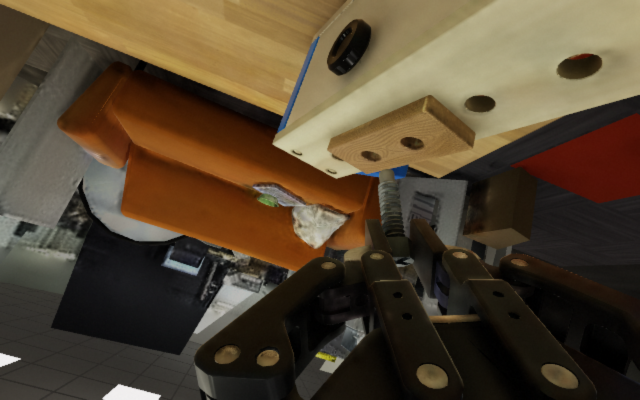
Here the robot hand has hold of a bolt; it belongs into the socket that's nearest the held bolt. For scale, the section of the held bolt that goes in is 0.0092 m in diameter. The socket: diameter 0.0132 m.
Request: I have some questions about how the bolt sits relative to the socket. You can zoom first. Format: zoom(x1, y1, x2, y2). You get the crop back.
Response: zoom(320, 100, 450, 230)
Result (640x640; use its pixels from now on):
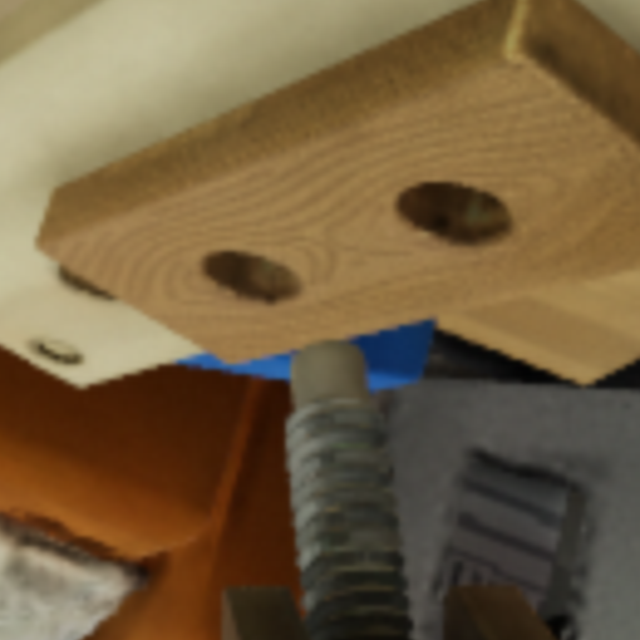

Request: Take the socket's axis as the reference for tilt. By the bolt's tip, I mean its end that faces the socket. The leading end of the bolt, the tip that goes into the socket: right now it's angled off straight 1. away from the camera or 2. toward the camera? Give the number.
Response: 1
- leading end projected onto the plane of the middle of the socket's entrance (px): (370, 194)
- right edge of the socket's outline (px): (509, 226)
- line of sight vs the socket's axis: 60 deg

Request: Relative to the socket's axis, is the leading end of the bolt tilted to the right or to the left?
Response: left

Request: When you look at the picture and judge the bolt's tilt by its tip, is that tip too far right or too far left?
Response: The tip is too far left.
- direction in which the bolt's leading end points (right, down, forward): [0.00, -0.88, 0.47]
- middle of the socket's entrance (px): (453, 214)
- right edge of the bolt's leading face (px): (363, 356)
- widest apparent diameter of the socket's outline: 115 px
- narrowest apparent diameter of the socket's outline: 57 px
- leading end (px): (326, 357)

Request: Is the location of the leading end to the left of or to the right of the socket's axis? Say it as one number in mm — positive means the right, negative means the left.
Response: -9.9

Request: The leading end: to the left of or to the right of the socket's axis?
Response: left
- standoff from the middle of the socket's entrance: 21.8 mm
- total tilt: 21 deg
